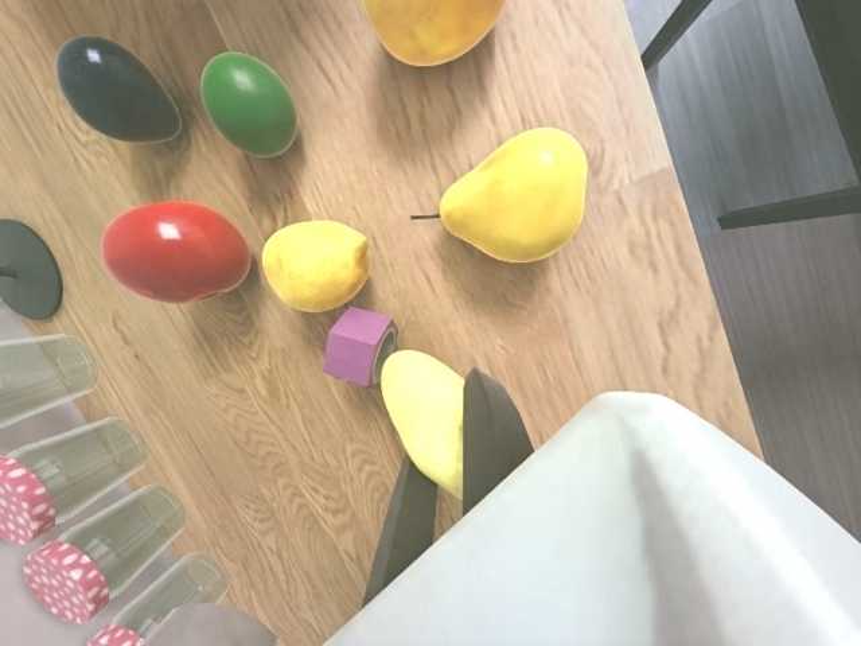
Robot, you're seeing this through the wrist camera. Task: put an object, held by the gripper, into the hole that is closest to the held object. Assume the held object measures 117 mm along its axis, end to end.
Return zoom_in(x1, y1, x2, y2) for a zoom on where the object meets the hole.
zoom_in(310, 260, 500, 450)
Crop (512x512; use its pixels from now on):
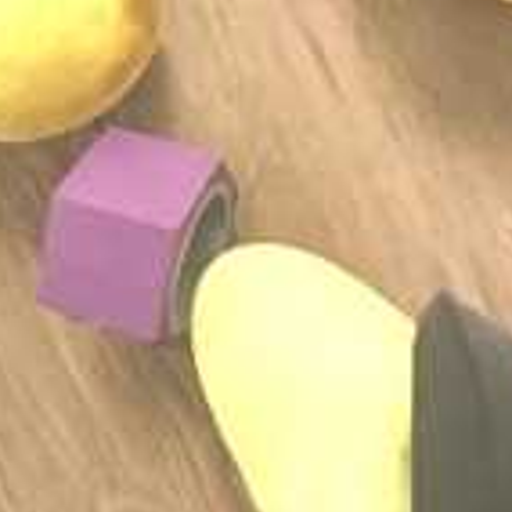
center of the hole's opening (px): [202, 257]
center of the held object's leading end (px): [218, 263]
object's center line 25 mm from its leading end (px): [276, 331]
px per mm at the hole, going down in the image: 3.7
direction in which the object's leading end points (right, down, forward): [-0.65, -0.65, 0.39]
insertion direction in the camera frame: [-0.96, -0.25, 0.14]
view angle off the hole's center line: 75°
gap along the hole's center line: 6.0 mm
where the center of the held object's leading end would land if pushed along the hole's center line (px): [198, 257]
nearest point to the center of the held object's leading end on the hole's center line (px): [222, 263]
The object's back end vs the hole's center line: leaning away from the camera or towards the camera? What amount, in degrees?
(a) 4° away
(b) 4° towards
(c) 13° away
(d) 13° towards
d
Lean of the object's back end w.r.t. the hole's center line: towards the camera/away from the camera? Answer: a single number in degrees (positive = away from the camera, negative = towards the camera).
-13
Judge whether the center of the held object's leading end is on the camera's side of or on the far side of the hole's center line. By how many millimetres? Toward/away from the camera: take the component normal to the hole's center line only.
Hard to tell from this view: probably between 15.0 mm to the camera's side and 1.0 mm to the far side. I'd look again from closer, or from another side.
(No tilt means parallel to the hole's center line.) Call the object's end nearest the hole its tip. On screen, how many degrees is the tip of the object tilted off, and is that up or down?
30°, up
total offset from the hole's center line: 4.0 mm
